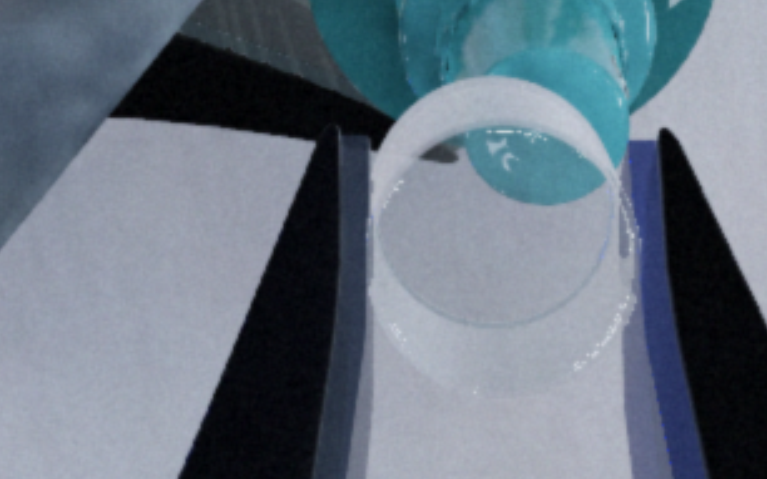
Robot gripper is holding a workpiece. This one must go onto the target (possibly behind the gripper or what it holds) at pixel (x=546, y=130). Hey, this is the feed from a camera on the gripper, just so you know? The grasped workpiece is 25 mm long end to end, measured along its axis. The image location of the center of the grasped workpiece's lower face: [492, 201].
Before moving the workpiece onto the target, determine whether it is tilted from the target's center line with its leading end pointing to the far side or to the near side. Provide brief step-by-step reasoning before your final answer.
If it were straight, the workpiece would be seen about 26° from end-on
It's seen about 9° from end-on
Its rear end leans 26 - 9 = 17° to the near side, so its leading end points to the far side
=> far side

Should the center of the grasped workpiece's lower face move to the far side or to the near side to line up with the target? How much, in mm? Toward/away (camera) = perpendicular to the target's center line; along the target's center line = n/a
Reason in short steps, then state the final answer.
Leading end at [492, 201], target at [546, 130]
Gap along the axis ≈ 6.3 mm
Pushed straight on, it lands at [489, 168]
Its miss has a component of 30.8 px to the far side
Scale that way ≈ 10.86 px/mm
Offset = 30.8 / 10.86 = 2.8 mm
=> near side, 2.8 mm

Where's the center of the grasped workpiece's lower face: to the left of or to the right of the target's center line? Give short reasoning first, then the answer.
Leading end at [492, 201], target at [546, 130]
Gap along the axis ≈ 6.3 mm
Pushed straight on, it lands at [489, 168]
Its miss has a component of 62.2 px left
Scale that way ≈ 11.67 px/mm
Offset = 62.2 / 11.67 = 5.3 mm
=> left

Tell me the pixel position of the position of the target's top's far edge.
[557, 208]

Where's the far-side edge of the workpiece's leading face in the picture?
[510, 327]

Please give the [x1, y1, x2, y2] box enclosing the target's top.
[462, 49, 630, 209]

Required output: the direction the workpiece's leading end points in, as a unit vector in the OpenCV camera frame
[0.01, 0.06, 1.00]

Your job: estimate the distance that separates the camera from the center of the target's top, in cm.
15.9 cm

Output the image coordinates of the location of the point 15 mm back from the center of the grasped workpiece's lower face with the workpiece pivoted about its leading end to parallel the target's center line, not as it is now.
[501, 291]

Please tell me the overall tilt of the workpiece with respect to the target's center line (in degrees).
17°
